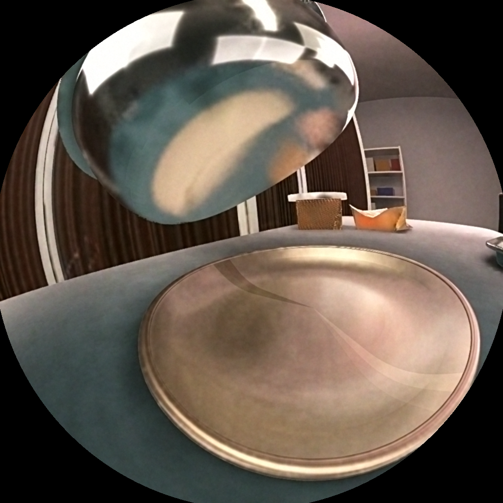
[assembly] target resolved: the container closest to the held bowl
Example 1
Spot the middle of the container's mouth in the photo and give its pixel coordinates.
(314, 279)
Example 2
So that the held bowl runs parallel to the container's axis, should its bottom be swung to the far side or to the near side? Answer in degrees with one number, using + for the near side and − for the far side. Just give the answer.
-1
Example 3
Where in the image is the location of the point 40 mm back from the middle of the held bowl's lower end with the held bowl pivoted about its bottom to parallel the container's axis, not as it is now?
(255, 90)
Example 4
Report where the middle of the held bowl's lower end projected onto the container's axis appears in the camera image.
(310, 170)
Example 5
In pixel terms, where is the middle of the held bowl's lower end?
(265, 172)
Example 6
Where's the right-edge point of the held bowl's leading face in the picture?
(348, 128)
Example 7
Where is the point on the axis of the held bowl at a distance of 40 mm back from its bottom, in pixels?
(217, 106)
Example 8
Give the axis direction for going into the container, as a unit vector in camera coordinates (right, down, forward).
[0.09, 0.97, 0.23]
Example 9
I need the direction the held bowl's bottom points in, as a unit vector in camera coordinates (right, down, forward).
[0.51, 0.85, 0.09]
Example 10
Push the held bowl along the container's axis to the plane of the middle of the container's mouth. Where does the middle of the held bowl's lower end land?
(273, 281)
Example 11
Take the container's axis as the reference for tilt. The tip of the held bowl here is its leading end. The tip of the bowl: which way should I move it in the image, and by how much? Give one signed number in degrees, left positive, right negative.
26°
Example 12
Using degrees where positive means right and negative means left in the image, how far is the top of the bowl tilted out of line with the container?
-26°
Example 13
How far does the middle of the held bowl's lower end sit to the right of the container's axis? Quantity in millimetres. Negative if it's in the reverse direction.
-17.1
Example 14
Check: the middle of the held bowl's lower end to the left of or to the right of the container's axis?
Left
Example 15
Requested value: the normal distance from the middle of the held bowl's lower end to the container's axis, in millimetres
17.2 mm
